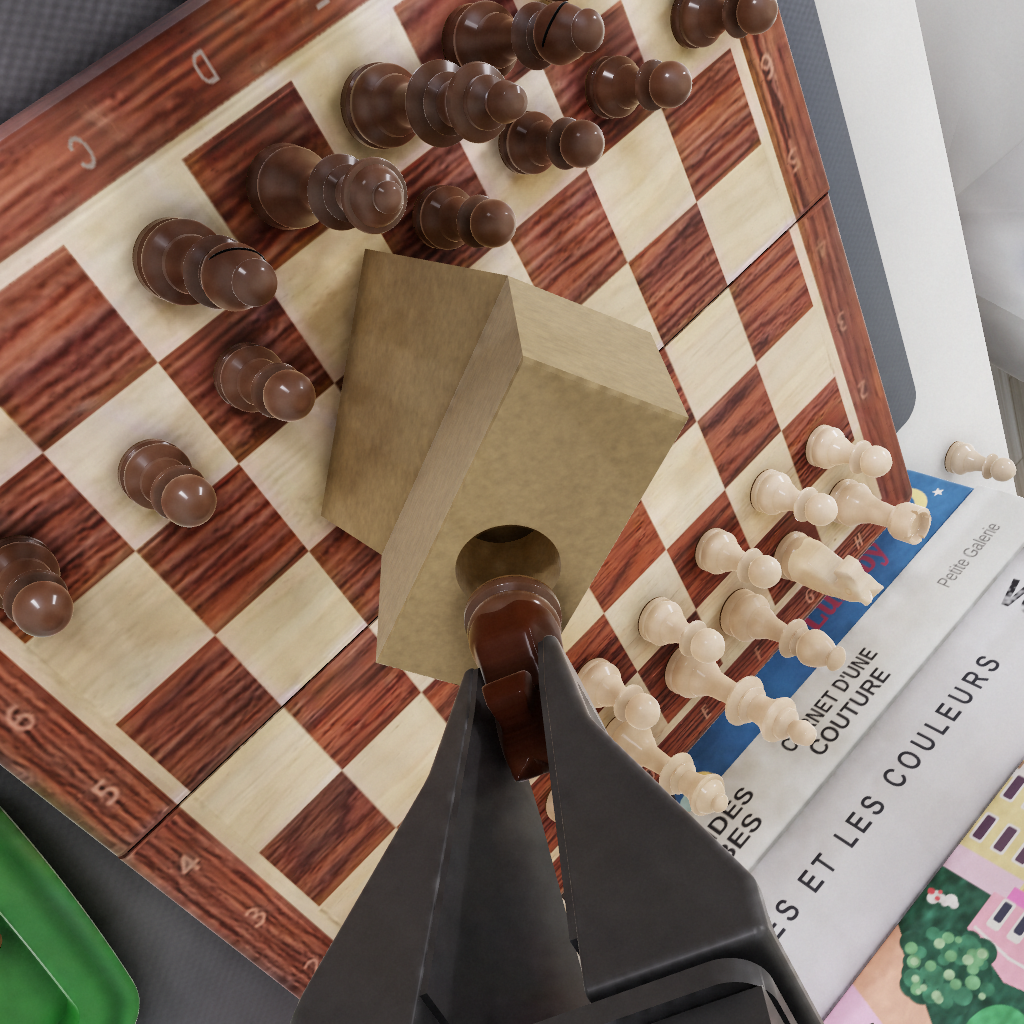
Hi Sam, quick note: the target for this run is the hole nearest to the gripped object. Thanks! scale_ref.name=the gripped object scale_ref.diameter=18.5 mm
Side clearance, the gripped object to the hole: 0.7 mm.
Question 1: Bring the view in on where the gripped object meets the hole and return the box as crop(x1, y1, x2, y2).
crop(380, 430, 710, 760)
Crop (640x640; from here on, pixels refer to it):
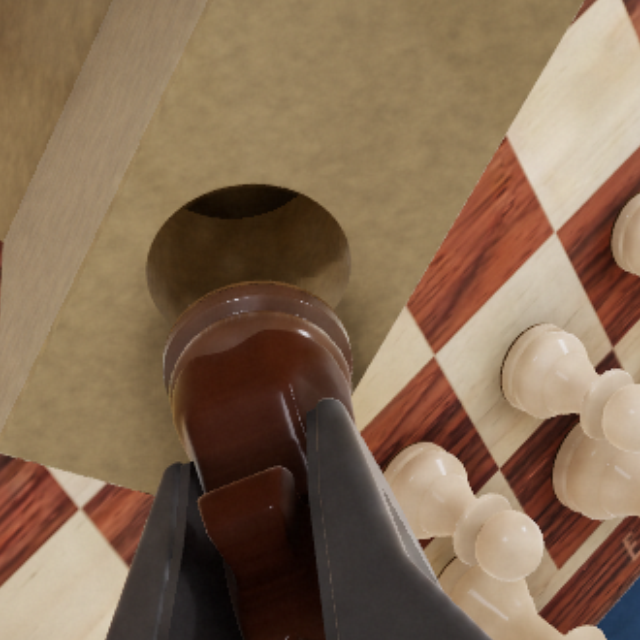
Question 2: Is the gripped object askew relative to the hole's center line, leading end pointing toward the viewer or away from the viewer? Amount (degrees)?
0°
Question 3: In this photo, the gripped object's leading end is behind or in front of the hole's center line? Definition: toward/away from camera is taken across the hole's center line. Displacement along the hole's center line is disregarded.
Behind
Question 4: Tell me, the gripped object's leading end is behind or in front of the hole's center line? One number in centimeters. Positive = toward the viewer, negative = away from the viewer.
-0.87
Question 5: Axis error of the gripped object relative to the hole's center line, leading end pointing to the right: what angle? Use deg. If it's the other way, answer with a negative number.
0
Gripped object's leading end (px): (256, 355)
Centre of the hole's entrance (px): (248, 269)
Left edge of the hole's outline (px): (146, 281)
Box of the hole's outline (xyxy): [146, 184, 350, 349]
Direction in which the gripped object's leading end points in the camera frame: [-0.07, -0.55, 0.83]
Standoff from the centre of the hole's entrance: 0.25 cm
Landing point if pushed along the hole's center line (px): (254, 339)
